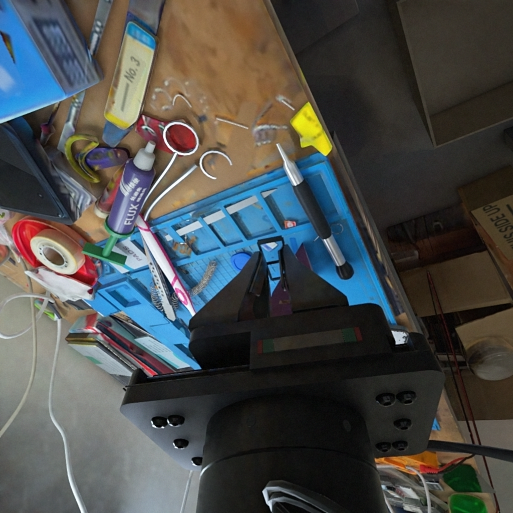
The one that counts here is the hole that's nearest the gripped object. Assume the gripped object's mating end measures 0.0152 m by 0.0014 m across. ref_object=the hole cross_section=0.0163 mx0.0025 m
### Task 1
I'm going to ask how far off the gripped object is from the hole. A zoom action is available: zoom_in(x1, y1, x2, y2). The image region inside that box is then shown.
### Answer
zoom_in(210, 210, 340, 340)
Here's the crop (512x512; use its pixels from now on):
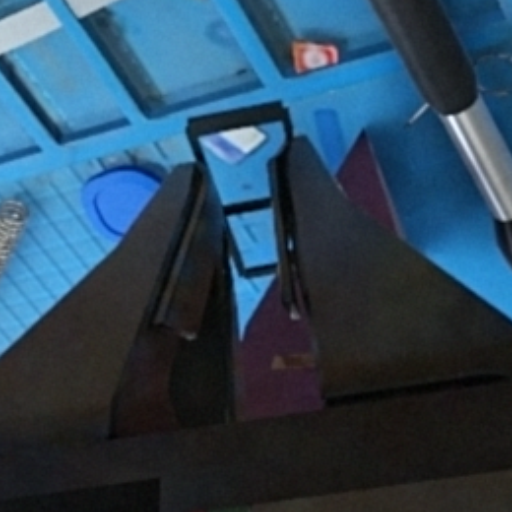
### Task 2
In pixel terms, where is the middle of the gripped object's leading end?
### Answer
(281, 270)
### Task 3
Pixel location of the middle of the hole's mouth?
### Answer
(322, 359)
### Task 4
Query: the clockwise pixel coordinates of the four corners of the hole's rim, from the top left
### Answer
(280, 357), (366, 350), (364, 361), (278, 367)
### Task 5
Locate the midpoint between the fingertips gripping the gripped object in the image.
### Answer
(257, 191)
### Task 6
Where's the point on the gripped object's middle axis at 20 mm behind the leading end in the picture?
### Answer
(254, 177)
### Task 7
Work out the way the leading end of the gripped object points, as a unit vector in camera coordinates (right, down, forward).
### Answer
[0.25, 0.76, 0.59]
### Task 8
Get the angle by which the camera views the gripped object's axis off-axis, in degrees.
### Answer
48
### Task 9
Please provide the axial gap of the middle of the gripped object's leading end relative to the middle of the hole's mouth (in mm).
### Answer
27
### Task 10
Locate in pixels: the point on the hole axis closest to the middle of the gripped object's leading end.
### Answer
(272, 255)
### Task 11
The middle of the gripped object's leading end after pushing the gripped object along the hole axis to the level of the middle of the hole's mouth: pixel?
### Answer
(331, 375)
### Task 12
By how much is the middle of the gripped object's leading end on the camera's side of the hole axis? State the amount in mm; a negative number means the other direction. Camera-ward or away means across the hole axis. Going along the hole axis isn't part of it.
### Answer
5
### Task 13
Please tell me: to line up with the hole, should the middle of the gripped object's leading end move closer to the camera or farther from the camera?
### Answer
farther
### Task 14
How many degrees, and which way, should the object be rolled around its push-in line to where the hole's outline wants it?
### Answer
12° clockwise.
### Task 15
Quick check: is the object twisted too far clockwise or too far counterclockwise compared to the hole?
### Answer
counterclockwise
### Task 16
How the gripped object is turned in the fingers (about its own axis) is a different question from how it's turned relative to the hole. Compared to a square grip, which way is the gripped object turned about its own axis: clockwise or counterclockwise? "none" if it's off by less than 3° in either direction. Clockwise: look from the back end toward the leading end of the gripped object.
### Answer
none
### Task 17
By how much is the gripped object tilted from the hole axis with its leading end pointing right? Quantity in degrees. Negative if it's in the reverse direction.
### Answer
-7
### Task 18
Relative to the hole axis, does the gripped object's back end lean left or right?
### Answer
right
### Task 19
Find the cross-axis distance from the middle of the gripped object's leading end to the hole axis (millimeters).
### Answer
5
